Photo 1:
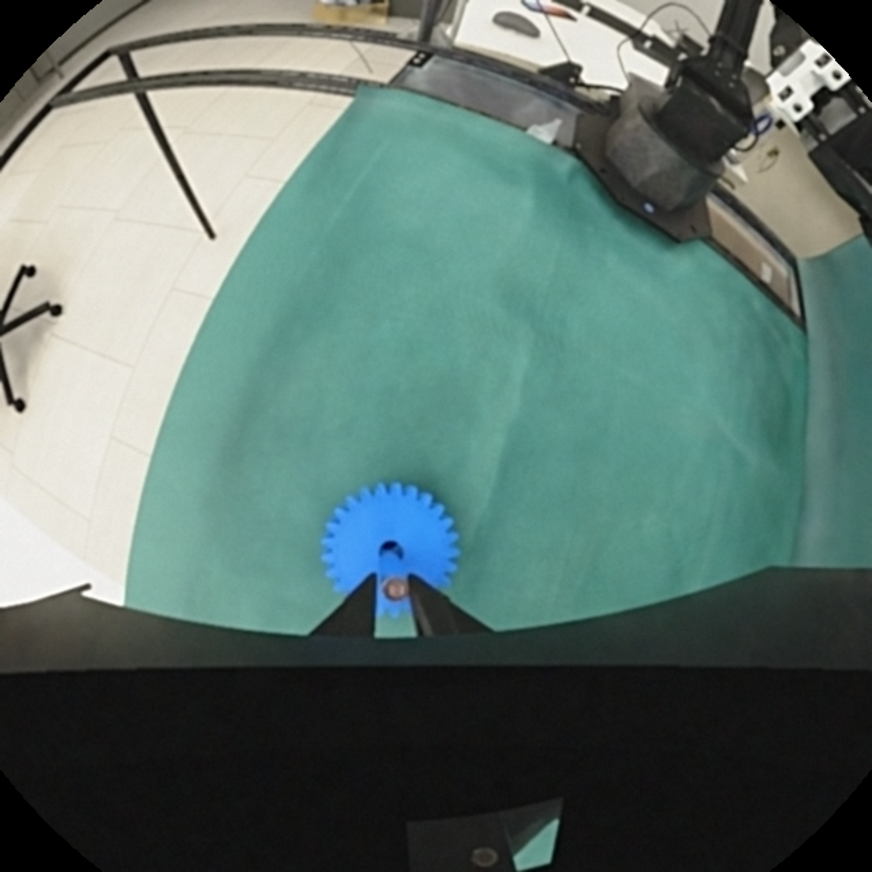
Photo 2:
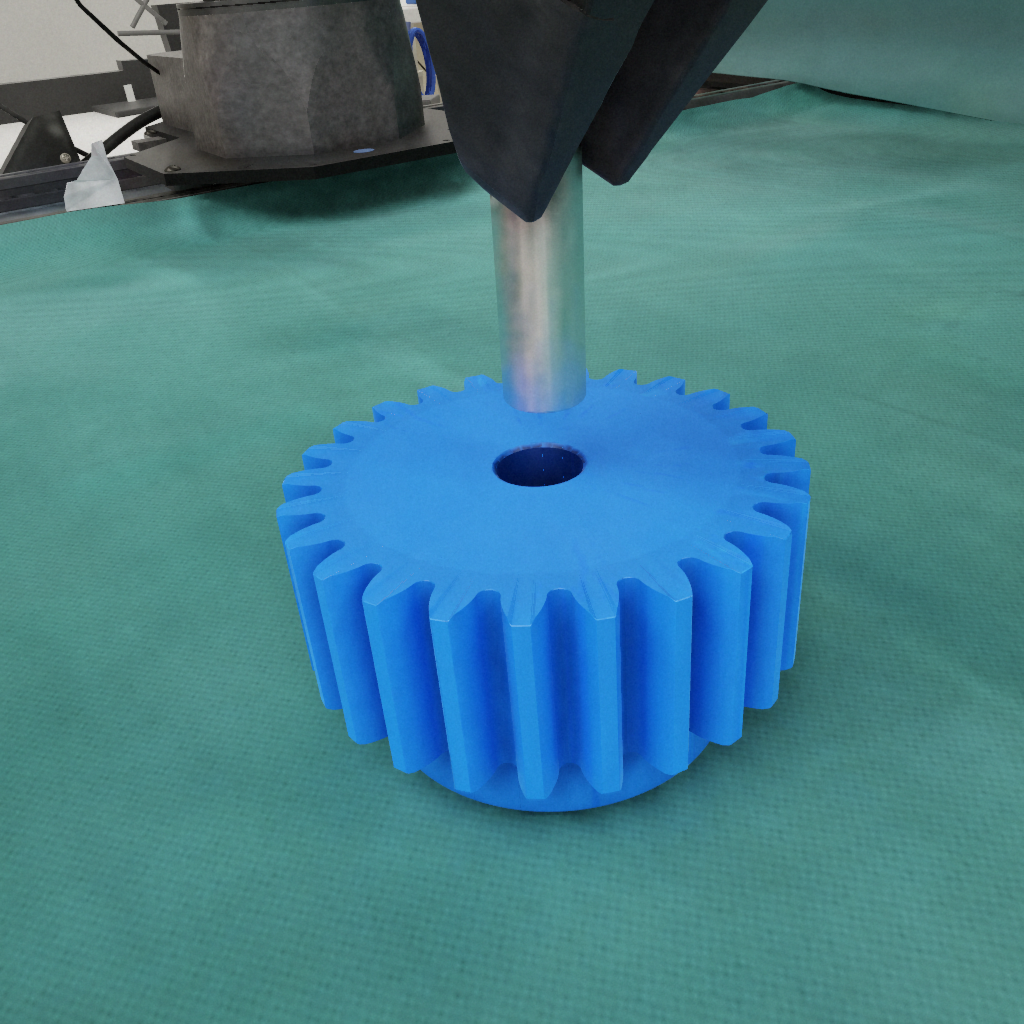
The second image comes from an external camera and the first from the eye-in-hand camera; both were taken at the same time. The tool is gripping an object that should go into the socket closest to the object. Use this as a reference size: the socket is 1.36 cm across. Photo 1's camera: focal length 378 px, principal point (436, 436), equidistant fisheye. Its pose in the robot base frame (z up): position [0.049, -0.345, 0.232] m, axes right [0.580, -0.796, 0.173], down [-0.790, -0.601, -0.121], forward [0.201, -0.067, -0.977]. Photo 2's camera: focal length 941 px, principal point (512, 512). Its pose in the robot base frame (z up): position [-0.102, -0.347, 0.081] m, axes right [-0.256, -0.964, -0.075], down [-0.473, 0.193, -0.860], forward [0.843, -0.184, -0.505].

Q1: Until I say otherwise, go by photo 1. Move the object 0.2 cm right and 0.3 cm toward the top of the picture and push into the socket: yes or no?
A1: Yes. It's already straight, so go ahead.

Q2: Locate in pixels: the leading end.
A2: (389, 562)

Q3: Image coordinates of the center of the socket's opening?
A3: (391, 552)

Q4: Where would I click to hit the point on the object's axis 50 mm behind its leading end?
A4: (395, 589)

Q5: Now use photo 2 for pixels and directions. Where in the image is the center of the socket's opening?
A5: (539, 463)

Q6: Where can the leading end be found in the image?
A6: (544, 397)

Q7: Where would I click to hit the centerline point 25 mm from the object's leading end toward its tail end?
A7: (537, 222)

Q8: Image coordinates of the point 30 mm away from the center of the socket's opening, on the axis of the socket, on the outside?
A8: (526, 272)

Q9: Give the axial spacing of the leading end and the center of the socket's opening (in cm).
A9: 1.3 cm

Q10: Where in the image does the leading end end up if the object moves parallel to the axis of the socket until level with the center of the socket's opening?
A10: (549, 474)

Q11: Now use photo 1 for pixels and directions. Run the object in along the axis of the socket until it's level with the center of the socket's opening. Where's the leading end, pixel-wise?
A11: (388, 558)
